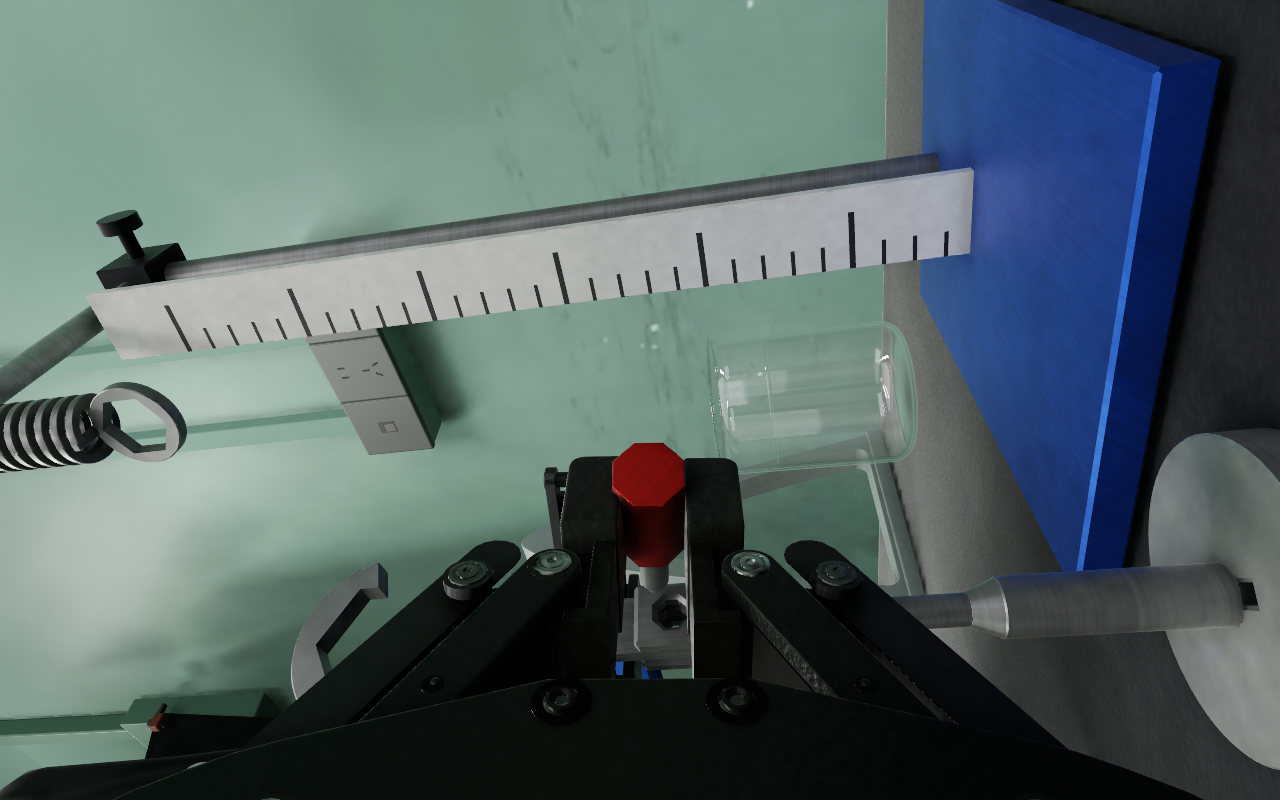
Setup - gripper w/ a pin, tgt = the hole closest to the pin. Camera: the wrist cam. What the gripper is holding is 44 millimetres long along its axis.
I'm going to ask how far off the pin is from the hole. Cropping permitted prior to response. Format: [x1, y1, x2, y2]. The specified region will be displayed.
[580, 500, 750, 670]
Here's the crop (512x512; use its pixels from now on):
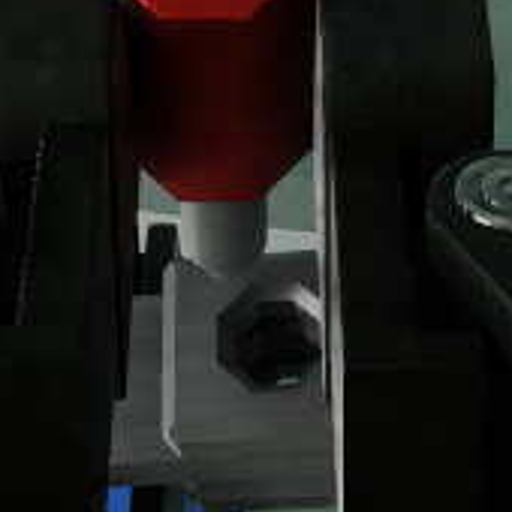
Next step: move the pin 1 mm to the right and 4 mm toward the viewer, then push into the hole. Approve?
Not yet. Swing the pin's tail end 5.0° to the left and 7.4° away from the viewer, pivoting on its leading end. Then make that move, and guide it straight in.
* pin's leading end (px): [226, 260]
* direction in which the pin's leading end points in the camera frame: [0.04, 0.55, 0.84]
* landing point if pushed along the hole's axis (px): [234, 284]
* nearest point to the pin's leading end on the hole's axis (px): [267, 313]
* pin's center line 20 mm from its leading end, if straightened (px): [175, 95]
